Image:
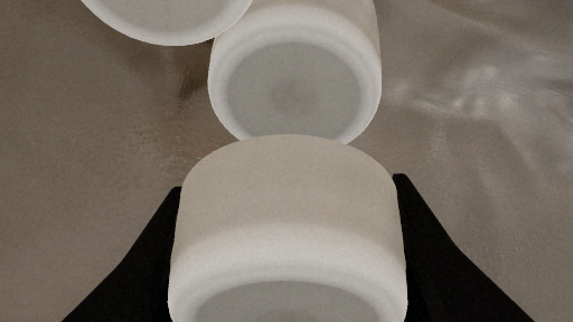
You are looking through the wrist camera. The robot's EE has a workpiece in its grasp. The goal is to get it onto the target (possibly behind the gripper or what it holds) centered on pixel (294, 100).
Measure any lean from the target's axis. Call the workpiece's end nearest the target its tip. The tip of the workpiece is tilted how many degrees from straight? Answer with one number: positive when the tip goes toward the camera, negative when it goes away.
+6.3°
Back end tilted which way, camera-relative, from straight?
Away from the camera.
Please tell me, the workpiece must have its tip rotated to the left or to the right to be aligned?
To the right.
